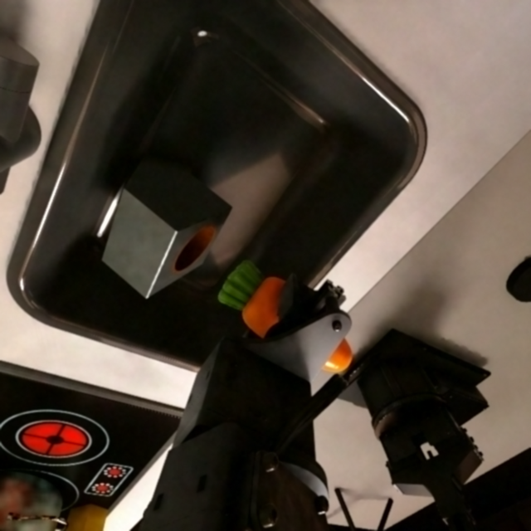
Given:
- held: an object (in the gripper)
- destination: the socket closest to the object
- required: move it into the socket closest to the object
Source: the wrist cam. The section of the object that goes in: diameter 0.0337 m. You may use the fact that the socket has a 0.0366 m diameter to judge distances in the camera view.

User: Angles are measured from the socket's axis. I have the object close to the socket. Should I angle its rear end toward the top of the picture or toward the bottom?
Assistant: Bottom
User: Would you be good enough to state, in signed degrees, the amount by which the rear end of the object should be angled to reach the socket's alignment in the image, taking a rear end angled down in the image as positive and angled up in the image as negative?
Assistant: +3°
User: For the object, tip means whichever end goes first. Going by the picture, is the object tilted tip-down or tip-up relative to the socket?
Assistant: tip-down
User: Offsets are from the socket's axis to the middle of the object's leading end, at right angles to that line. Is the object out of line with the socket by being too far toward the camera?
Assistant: Yes
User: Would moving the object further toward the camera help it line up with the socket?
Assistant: No
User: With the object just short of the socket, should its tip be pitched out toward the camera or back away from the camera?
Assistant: Back away from the camera
